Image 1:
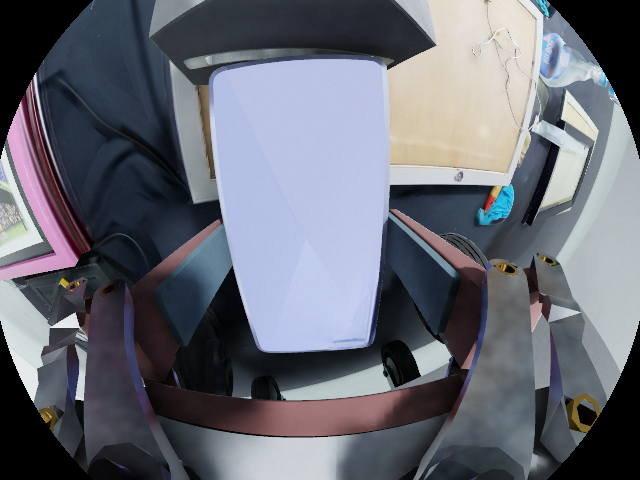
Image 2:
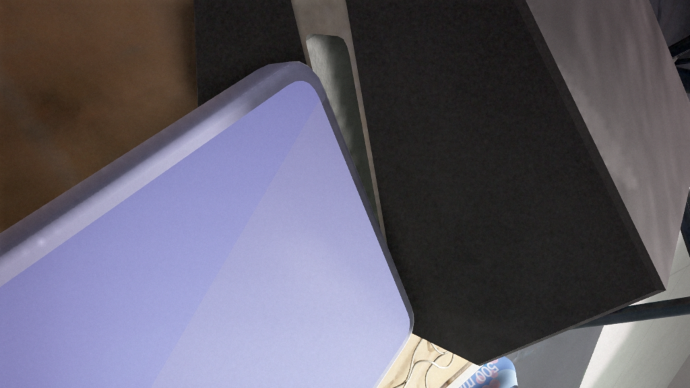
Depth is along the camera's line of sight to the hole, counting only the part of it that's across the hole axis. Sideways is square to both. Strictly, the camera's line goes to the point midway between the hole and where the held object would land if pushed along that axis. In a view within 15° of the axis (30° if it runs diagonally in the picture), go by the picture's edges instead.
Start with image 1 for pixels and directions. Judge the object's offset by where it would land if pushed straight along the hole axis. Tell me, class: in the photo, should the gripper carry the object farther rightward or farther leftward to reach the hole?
It should carry it farther leftward.

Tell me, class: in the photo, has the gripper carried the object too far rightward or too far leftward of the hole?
It has carried it too far rightward.

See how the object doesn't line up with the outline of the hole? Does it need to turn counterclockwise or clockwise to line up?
clockwise

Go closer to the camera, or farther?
Farther.

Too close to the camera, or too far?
Too close.

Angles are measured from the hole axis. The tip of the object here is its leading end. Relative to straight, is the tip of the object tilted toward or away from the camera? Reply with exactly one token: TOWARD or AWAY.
TOWARD

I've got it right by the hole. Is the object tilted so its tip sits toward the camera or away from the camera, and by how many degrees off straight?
Tip toward the camera, 2°
